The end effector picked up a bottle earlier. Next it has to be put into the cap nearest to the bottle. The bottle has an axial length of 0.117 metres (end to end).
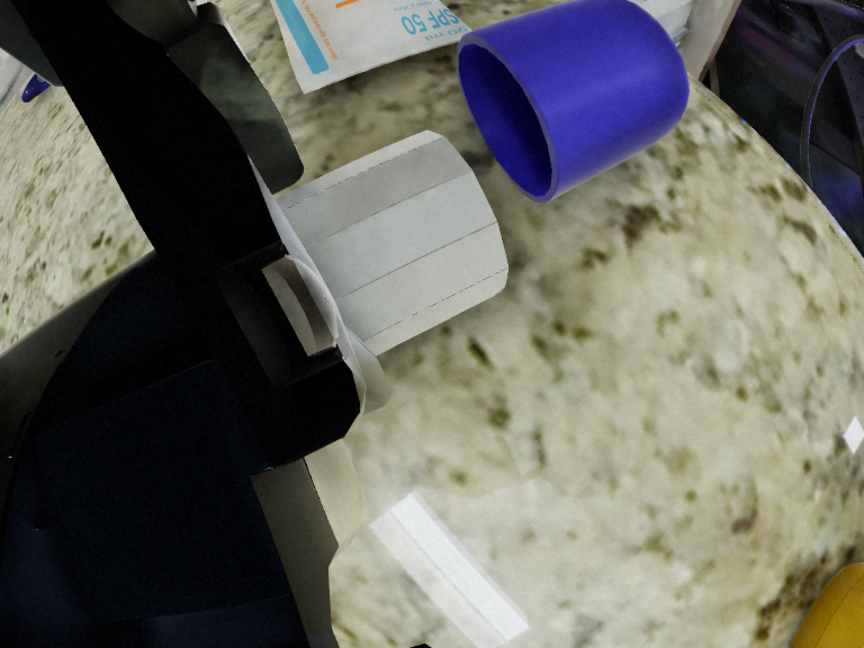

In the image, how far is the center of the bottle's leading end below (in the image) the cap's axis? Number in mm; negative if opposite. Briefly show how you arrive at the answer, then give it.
Leading end at (461, 212), cap at (502, 121)
Gap along the axis ≈ 16.7 mm
Pushed straight in, it lands at (537, 173)
Its miss has a component of 62.4 px down in the image
Scale that way ≈ 5.12 px/mm
Offset = 62.4 / 5.12 = 12.2 mm
So: +12.2
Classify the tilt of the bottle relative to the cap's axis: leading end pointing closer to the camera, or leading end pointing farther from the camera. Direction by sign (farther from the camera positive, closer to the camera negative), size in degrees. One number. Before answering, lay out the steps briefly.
If it were straight, the bottle would be seen about 81° from end-on
It's seen about 74° from end-on
Its tail end leans 81 - 74 = 7° closer to the camera, so its leading end points farther from the camera
So: +7
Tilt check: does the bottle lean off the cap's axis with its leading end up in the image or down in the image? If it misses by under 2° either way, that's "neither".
down
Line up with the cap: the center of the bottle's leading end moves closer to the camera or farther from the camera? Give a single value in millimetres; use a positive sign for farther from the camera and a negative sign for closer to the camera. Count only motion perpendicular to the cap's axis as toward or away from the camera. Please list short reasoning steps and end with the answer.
Leading end at (461, 212), cap at (502, 121)
Gap along the axis ≈ 16.7 mm
Pushed straight in, it lands at (537, 173)
Its miss has a component of 8.1 px closer to the camera
Scale that way ≈ 1.73 px/mm
Offset = 8.1 / 1.73 = 4.7 mm
So: +4.7
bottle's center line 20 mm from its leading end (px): (362, 260)
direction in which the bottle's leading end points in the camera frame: [0.89, -0.46, 0.09]
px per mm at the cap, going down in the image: 5.0
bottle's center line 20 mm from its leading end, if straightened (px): (365, 264)
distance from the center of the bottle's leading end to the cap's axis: 13.0 mm
